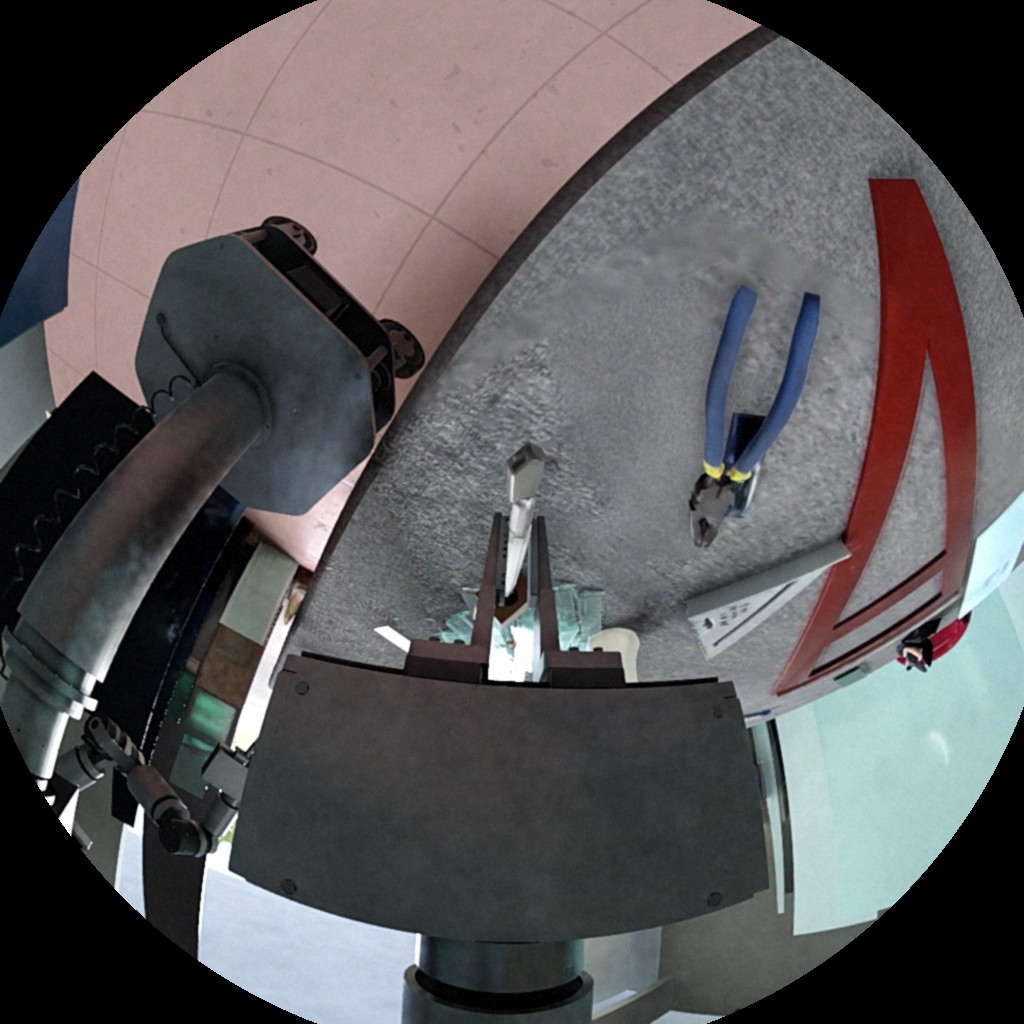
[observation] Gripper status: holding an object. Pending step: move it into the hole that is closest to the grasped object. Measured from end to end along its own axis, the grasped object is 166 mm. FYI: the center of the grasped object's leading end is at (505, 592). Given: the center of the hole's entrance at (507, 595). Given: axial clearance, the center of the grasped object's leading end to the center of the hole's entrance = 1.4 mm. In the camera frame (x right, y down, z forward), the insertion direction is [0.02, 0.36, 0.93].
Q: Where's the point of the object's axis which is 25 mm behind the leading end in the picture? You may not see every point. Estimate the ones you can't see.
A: (507, 582)
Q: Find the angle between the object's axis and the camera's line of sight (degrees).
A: 16
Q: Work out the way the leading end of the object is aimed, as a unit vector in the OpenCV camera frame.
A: [-0.07, 0.46, 0.88]
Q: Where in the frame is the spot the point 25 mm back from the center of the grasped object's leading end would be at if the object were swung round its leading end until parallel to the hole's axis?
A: (504, 586)
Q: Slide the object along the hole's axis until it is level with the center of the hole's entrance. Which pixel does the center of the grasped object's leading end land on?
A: (505, 592)
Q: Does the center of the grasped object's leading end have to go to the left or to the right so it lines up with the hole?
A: Right
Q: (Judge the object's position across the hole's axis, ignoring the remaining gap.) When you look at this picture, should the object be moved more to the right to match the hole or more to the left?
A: right
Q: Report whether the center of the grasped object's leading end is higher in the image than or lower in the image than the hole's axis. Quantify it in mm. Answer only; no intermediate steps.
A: 2 mm higher
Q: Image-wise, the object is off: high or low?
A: High
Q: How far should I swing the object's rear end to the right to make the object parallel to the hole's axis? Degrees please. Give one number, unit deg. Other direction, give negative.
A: -6
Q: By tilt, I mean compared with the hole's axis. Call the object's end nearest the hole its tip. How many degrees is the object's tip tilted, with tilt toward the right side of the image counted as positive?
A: -6°
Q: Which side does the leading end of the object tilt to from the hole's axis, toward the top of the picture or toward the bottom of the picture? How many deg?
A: 6° down
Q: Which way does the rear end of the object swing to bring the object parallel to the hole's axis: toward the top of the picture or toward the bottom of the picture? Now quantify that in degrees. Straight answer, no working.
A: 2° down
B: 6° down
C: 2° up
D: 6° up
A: B
